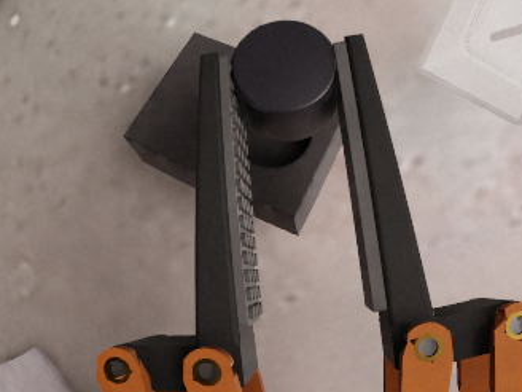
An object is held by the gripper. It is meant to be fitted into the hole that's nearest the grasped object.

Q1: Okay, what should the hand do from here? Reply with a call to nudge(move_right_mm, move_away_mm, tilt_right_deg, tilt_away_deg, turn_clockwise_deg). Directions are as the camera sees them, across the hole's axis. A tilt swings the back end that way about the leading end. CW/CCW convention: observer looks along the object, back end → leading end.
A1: nudge(-6.8, 8.4, 1, 4, 0)
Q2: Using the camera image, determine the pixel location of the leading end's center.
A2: [289, 96]
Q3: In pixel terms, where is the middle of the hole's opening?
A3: [272, 131]
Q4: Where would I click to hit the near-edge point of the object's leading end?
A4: [298, 141]
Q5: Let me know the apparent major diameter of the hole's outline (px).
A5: 79
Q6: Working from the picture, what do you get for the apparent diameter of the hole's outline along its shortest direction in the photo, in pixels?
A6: 70
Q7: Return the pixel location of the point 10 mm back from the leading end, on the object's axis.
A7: [286, 79]
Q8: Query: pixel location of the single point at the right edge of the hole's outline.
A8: [311, 124]
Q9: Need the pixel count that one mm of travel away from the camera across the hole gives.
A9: 2.6
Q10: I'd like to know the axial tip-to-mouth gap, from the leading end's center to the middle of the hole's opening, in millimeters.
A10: 35.7
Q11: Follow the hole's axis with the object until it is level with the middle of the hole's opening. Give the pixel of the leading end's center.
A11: [296, 149]
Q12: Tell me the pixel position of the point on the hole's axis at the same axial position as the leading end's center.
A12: [260, 75]
